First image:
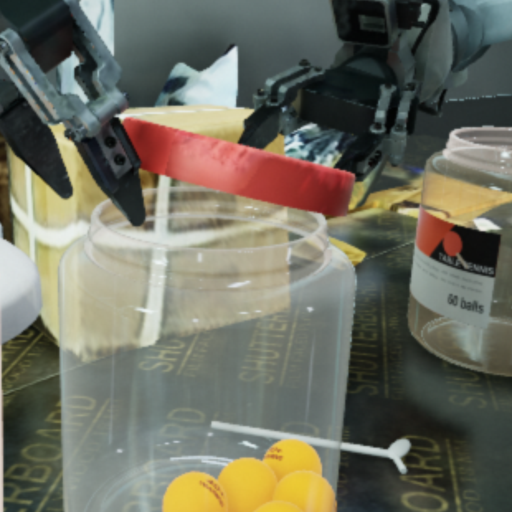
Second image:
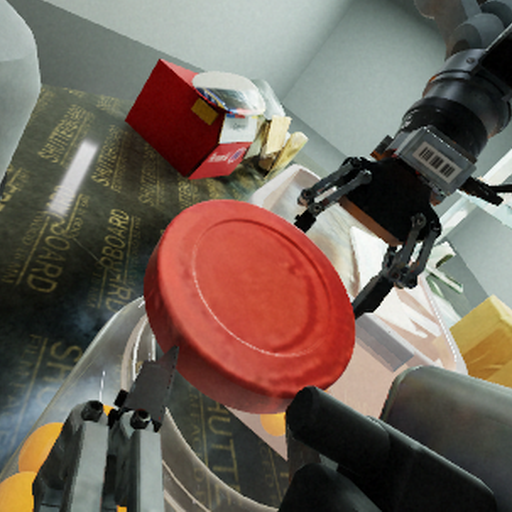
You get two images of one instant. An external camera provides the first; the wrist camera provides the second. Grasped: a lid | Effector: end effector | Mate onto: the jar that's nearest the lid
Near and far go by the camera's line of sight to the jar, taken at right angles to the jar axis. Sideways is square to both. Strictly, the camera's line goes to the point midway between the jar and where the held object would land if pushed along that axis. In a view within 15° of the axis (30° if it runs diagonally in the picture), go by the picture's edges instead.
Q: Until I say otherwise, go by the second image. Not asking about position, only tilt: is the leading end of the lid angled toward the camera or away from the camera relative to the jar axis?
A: away
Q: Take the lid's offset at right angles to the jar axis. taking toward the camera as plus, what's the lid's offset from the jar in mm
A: -11.0 mm
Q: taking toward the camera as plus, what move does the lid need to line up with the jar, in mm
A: +11.0 mm
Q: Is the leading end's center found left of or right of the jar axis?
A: left
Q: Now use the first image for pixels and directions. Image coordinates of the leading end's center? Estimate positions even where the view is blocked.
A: (230, 186)
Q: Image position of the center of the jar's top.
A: (209, 214)
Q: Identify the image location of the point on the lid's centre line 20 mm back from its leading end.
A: (239, 150)
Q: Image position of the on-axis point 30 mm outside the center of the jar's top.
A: (211, 164)
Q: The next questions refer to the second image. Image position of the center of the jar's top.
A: (255, 374)
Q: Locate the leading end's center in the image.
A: (248, 298)
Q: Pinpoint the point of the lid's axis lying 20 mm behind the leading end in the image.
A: (264, 281)
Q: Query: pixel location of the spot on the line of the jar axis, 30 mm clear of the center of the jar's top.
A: (286, 343)
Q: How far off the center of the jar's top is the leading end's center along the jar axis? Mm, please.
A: 25.5 mm
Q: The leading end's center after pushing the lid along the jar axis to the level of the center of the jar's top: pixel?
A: (225, 324)
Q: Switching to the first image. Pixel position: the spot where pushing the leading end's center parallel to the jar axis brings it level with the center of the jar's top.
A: (228, 231)
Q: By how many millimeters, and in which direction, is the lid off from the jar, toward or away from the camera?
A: 33.1 mm toward the camera
